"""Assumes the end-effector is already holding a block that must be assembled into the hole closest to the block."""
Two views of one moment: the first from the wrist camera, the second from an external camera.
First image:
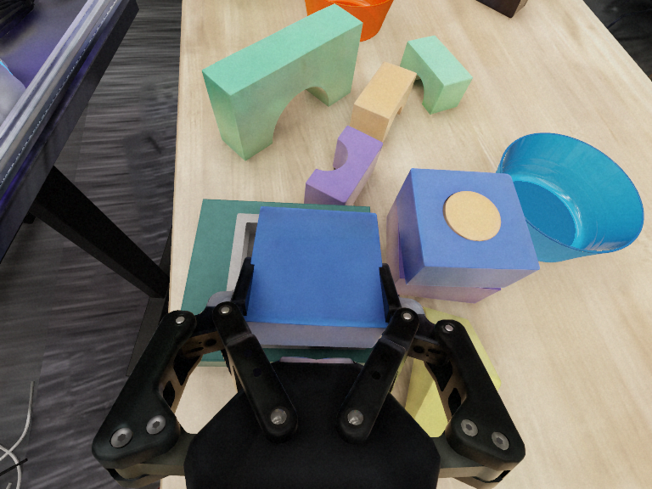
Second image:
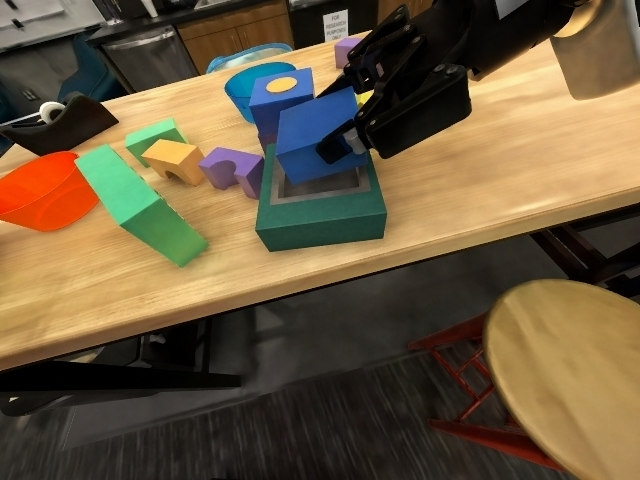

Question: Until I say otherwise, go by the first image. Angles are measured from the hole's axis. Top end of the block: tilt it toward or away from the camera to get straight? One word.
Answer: toward
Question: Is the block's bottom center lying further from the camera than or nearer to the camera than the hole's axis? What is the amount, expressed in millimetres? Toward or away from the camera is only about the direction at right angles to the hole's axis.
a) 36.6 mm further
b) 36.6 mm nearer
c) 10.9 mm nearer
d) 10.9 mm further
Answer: c
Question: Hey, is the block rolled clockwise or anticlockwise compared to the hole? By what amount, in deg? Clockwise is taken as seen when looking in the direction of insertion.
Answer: Clockwise, 1 degree
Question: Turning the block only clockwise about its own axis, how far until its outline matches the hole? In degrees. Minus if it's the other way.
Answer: -1
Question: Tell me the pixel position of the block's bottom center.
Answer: (314, 289)
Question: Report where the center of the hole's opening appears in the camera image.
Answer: (298, 275)
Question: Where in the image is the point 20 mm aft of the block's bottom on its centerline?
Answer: (316, 274)
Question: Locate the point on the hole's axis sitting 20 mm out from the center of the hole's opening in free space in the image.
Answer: (298, 265)
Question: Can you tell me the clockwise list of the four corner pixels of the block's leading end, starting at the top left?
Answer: (264, 239), (366, 245), (374, 348), (249, 344)
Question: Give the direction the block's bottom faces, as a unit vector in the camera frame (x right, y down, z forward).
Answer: [-0.08, 0.57, 0.82]
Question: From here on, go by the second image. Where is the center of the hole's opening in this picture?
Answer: (317, 165)
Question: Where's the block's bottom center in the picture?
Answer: (326, 151)
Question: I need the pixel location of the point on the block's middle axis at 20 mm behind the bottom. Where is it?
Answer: (320, 134)
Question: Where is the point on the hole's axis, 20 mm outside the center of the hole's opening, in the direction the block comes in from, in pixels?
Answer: (314, 148)
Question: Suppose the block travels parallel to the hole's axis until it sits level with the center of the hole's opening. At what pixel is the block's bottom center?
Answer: (327, 157)
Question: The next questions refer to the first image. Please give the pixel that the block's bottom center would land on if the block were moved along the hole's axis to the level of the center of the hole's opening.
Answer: (314, 292)
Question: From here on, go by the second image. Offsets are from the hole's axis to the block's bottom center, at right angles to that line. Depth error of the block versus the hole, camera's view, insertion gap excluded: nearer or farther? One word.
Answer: farther
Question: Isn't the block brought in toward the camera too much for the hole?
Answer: No
